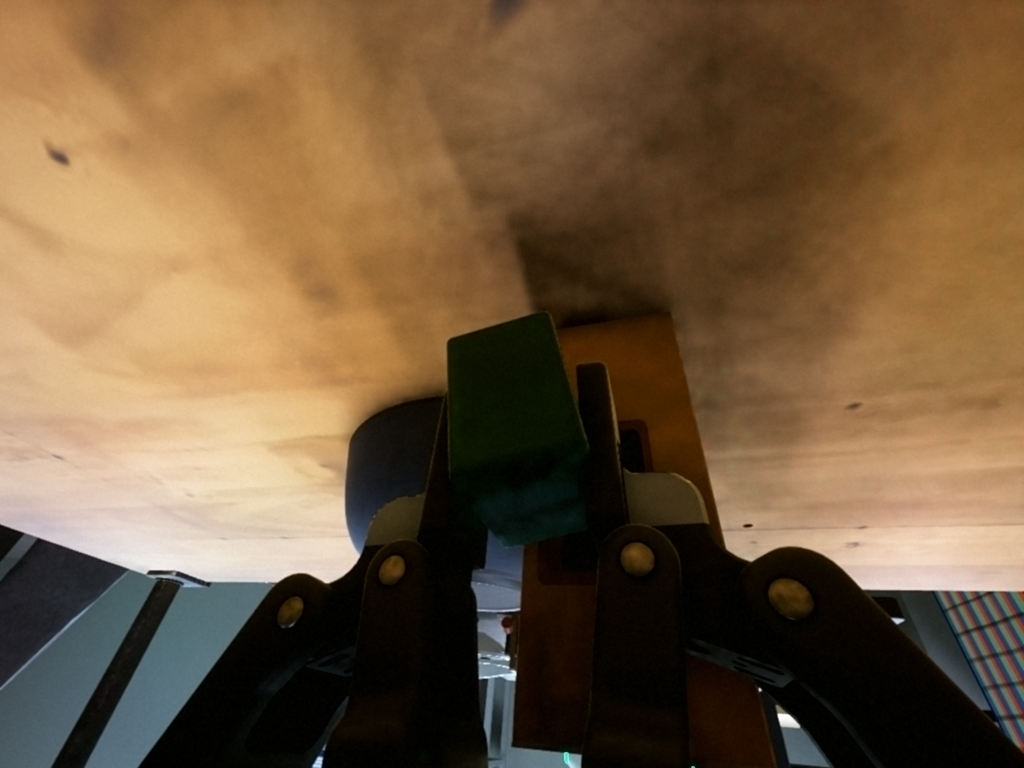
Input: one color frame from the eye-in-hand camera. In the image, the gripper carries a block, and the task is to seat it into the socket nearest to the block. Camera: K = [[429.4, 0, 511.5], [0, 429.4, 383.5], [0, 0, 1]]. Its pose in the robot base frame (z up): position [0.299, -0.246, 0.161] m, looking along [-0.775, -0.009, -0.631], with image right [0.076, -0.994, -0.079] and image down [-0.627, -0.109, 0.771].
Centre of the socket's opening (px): [596, 494]
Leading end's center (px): [541, 468]
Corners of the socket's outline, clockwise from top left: [549, 436], [639, 428], [657, 570], [545, 570]
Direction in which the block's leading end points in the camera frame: [0.27, 0.63, 0.73]
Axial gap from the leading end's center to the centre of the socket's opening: 1.30 cm
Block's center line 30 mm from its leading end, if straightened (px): [509, 400]
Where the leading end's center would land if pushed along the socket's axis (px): [552, 490]
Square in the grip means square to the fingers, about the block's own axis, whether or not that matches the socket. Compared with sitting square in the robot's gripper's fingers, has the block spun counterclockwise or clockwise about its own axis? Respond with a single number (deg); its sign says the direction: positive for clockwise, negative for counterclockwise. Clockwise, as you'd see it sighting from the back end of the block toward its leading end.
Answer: -10
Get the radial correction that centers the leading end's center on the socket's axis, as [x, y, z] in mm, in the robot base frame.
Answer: [4.4, -11.5, 1.9]
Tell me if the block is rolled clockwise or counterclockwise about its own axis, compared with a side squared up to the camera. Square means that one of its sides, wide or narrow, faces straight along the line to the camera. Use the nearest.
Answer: Clockwise
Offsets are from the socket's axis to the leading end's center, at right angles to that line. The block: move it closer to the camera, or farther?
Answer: Closer
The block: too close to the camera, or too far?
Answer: Too far
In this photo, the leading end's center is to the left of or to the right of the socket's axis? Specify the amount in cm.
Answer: Left, 1.10 cm
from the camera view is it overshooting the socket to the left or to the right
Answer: to the left
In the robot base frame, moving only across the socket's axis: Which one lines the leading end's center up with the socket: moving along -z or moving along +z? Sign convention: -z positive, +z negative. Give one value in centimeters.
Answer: -0.19
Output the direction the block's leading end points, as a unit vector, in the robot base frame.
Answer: [-0.94, -0.34, 0.01]
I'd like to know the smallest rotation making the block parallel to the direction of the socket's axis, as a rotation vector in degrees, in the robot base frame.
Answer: [0, 0, 1]
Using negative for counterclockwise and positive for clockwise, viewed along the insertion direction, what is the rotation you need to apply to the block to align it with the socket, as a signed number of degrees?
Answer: +12°
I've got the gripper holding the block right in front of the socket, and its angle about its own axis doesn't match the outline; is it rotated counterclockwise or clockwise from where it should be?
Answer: It's rotated 12° counterclockwise from where it should be.
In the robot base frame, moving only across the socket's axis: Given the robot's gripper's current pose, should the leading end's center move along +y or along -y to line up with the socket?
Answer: -y
